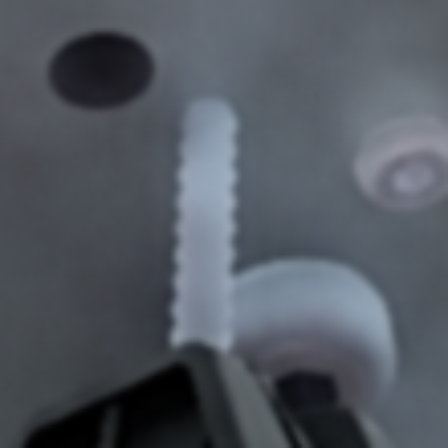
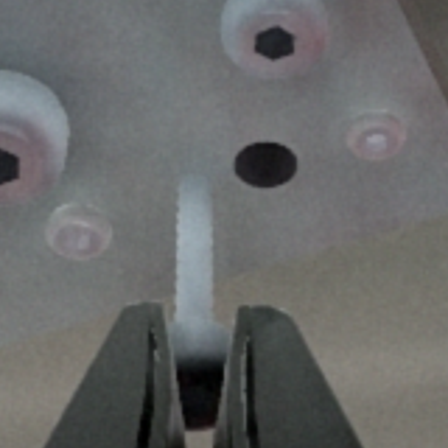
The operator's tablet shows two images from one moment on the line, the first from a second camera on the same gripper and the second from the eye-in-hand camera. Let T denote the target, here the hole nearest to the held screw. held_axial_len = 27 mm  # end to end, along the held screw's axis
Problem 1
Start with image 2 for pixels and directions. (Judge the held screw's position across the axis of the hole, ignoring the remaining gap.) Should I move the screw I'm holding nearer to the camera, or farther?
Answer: I should move it nearer.

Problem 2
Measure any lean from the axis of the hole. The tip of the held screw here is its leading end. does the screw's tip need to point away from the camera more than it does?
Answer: no

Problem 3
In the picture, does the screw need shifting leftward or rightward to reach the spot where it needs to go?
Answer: It needs shifting rightward.

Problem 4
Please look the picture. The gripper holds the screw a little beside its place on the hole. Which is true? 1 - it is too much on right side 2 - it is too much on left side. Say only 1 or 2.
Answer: 2
